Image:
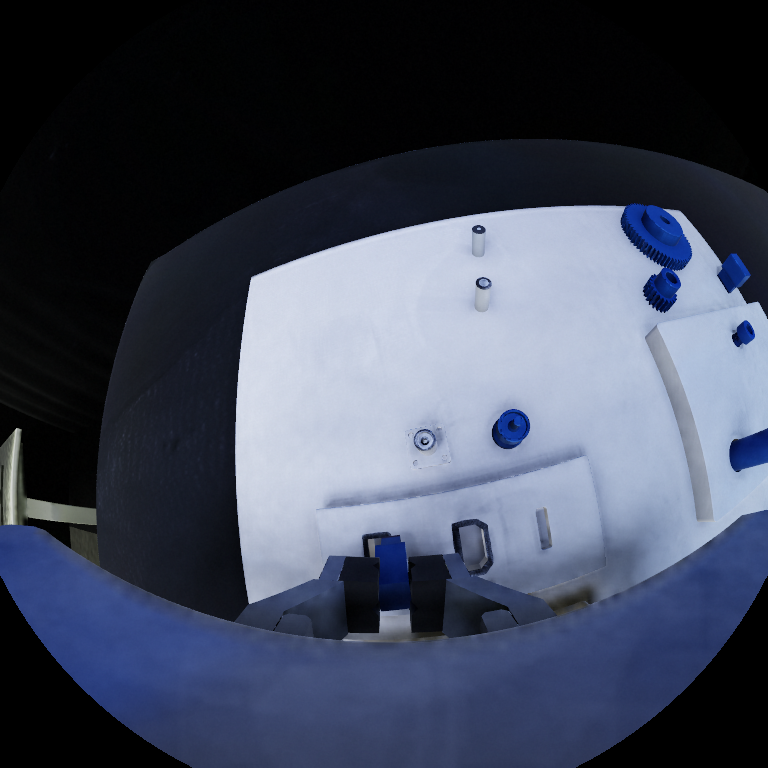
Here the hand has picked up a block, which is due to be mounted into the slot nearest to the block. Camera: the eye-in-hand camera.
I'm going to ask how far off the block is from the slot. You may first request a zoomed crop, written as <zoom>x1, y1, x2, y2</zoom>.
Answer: <zoom>330, 520, 450, 640</zoom>
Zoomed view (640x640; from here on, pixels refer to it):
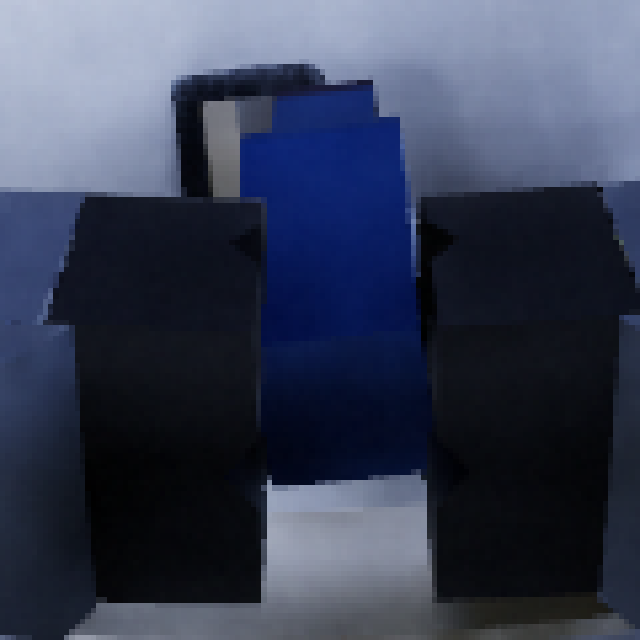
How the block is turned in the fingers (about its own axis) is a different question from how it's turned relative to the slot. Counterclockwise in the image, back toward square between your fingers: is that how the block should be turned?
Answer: No
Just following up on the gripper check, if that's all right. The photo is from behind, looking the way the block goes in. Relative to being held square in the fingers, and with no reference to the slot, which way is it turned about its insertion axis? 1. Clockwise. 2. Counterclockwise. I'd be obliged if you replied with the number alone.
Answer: 2
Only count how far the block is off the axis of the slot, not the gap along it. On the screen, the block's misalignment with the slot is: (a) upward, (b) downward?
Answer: (a) upward
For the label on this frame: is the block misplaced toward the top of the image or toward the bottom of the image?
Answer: Top
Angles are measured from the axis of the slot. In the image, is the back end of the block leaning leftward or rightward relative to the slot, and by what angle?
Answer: Rightward, 11°
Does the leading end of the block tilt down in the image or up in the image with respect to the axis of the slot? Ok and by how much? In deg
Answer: 14° up
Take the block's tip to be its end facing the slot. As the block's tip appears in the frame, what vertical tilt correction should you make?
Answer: Tip tilted down
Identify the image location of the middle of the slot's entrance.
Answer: (264, 219)
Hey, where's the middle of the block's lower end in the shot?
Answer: (343, 204)
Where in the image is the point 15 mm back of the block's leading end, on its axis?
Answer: (344, 310)
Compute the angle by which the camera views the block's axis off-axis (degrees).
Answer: 26
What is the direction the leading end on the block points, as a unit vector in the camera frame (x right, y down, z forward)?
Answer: [0.03, 0.14, 0.99]
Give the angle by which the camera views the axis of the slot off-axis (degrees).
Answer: 18
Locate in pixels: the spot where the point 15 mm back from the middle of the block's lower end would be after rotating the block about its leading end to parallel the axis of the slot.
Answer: (295, 254)
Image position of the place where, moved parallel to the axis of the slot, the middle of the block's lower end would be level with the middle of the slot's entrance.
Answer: (370, 175)
